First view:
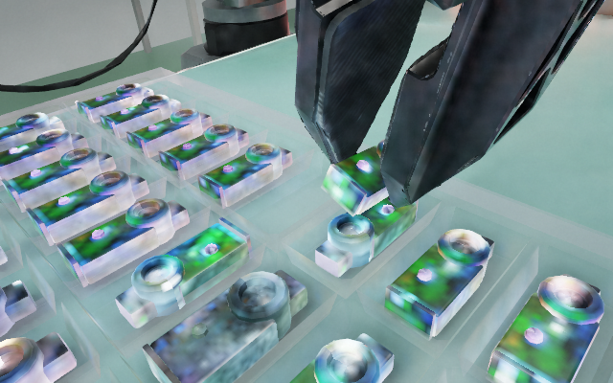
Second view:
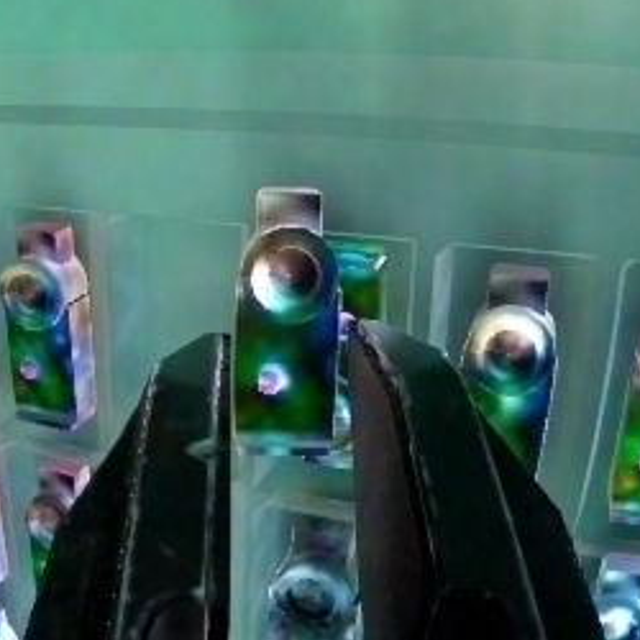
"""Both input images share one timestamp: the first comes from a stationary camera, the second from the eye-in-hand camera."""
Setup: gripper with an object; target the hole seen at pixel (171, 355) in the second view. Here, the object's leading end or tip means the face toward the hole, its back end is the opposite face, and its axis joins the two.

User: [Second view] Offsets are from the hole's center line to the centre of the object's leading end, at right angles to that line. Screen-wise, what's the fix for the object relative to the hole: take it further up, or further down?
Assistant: Take it further down on the screen.
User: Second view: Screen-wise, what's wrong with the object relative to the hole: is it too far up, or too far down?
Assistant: It's too far up on the screen.
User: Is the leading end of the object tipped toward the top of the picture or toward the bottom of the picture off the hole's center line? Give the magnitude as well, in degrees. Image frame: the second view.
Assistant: Down, 8 degrees
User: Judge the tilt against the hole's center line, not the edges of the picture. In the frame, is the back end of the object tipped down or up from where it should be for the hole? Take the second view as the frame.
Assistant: up
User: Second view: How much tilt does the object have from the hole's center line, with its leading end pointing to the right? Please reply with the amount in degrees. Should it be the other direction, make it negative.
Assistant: -20
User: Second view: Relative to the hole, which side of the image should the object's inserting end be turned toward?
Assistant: Right
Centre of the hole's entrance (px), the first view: x=300, y=187
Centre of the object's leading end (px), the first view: x=373, y=181
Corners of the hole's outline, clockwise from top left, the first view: x=222, y=204, x=320, y=149, x=372, y=171, x=273, y=236
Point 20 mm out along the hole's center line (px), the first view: x=296, y=125
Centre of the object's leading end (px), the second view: x=284, y=314
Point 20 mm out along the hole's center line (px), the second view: x=105, y=410
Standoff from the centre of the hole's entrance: 4.7 mm
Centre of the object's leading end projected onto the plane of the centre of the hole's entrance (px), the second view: x=295, y=303
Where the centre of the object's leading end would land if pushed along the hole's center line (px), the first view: x=372, y=195
